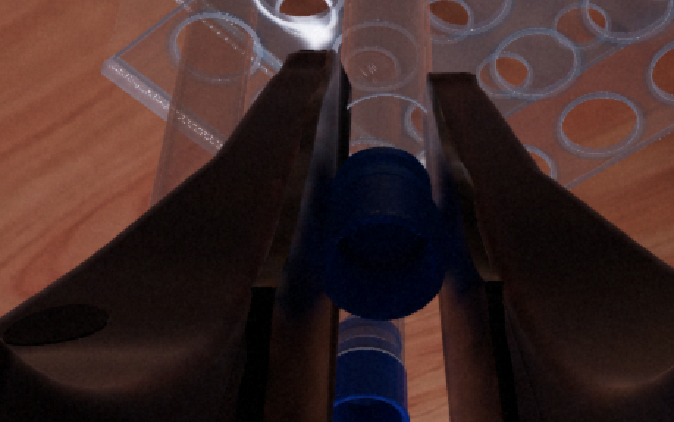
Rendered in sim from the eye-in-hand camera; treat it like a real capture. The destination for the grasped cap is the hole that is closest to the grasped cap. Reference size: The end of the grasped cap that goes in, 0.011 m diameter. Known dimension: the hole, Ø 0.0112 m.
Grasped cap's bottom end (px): (382, 181)
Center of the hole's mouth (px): (385, 130)
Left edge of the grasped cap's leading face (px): (333, 181)
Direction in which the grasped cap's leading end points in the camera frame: [-0.03, -0.43, 0.90]
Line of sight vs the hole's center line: 43.7 deg
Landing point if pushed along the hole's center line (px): (383, 112)
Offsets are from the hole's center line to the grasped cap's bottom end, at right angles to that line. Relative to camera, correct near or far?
Far
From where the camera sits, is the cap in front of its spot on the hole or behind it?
in front
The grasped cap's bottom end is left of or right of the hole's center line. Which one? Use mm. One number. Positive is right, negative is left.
0
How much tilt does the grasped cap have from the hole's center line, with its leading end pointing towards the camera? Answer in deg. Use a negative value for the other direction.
-14.5
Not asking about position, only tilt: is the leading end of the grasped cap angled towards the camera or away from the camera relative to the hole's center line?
Away
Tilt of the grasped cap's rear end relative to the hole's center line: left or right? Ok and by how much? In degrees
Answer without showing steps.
Right, 0.6 deg
